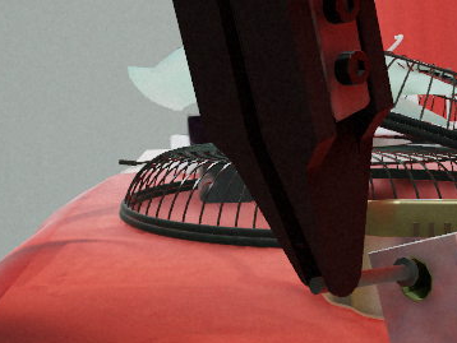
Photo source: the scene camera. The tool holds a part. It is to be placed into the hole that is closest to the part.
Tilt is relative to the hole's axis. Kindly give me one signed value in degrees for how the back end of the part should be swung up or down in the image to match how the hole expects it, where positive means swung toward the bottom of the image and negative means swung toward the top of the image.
+4°

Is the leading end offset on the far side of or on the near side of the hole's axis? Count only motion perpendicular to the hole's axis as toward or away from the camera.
Near side

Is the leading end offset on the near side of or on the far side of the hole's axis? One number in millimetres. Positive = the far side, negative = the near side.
-1.0

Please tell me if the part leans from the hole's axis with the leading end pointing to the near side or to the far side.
Far side

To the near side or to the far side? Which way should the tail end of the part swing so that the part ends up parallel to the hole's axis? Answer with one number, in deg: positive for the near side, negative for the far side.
-2

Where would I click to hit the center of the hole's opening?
[415, 279]

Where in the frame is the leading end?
[410, 271]

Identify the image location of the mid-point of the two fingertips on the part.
[339, 295]

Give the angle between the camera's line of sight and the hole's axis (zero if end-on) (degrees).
41

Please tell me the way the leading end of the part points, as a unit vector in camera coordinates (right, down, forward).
[0.75, -0.02, 0.66]

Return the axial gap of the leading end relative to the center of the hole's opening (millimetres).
1.7

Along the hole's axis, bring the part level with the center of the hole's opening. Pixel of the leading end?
[415, 269]
